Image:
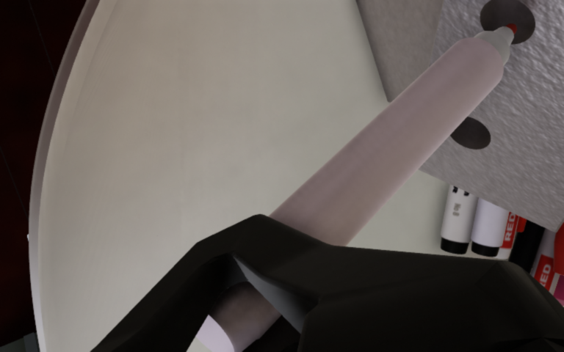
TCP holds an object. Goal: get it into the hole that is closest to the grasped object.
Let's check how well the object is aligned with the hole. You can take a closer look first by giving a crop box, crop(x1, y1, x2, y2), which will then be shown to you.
crop(354, 0, 564, 210)
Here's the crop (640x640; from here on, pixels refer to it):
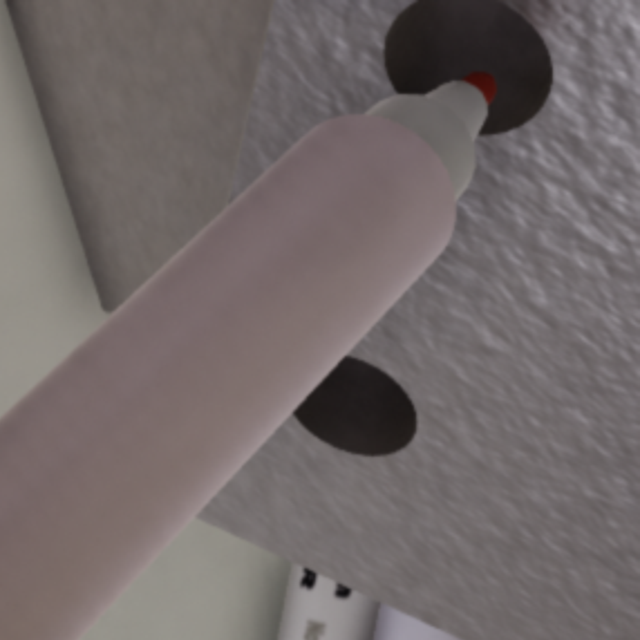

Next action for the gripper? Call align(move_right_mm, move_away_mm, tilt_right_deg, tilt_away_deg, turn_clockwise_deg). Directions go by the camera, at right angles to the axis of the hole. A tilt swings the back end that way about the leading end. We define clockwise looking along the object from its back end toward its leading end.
align(-2.3, 2.5, 8, 8, 0)
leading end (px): (488, 78)
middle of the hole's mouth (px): (466, 65)
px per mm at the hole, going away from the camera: 8.9
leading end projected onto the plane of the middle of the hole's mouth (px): (500, 58)
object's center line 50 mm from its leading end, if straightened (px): (258, 455)
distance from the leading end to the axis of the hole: 3 mm
